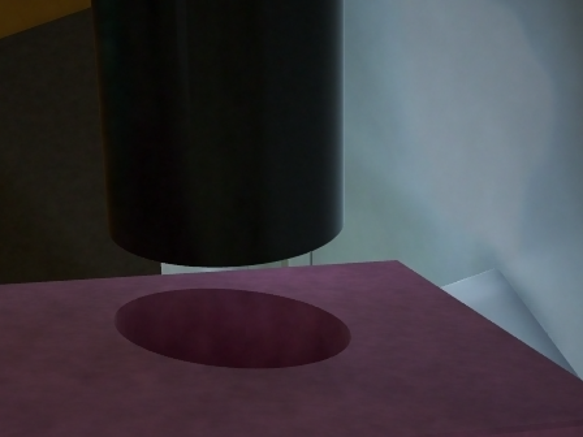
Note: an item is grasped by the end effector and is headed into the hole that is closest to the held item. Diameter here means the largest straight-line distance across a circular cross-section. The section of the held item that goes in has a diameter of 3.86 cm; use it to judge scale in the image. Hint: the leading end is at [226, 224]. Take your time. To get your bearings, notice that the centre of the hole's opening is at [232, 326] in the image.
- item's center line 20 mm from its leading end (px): [221, 104]
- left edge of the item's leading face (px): [108, 227]
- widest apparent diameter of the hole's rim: 237 px
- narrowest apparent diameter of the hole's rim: 78 px
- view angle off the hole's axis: 71 deg
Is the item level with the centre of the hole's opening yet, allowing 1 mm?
no
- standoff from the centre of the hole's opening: 0.021 m
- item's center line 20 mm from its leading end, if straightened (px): [235, 102]
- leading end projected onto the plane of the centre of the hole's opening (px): [216, 345]
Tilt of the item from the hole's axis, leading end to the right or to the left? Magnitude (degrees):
6 deg right
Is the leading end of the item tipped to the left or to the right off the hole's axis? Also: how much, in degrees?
6 deg right
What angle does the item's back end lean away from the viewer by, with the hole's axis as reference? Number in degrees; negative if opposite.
-4
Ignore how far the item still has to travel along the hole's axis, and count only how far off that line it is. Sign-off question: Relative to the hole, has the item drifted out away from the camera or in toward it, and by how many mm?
In toward the camera, 10 mm
